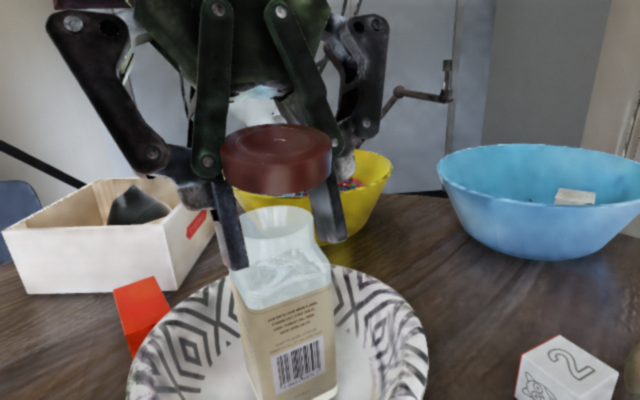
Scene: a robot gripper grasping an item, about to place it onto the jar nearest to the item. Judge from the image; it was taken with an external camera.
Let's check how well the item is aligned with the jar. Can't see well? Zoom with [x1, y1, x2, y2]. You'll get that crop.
[190, 80, 410, 300]
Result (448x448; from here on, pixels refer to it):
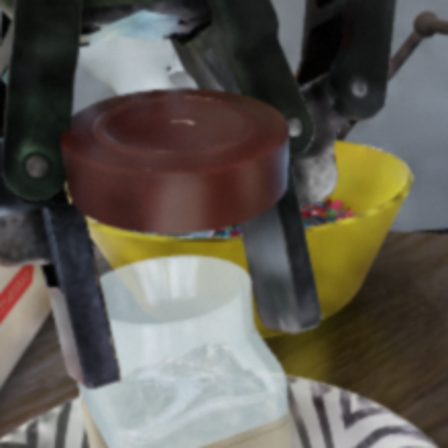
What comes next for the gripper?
Swing the item's top 3° to the left and 9° further from the camera, pivoting on its lower end. Shift the item 5 mm to the left and 10 mm further from the camera. Then push it straight on.
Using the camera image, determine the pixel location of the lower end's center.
[179, 181]
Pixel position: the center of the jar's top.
[167, 288]
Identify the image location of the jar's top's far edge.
[164, 256]
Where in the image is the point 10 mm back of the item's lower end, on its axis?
[176, 135]
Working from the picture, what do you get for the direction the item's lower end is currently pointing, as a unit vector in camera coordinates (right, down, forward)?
[-0.01, 0.86, 0.51]
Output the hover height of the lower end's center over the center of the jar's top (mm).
28 mm
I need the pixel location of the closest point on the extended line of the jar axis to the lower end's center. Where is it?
[153, 171]
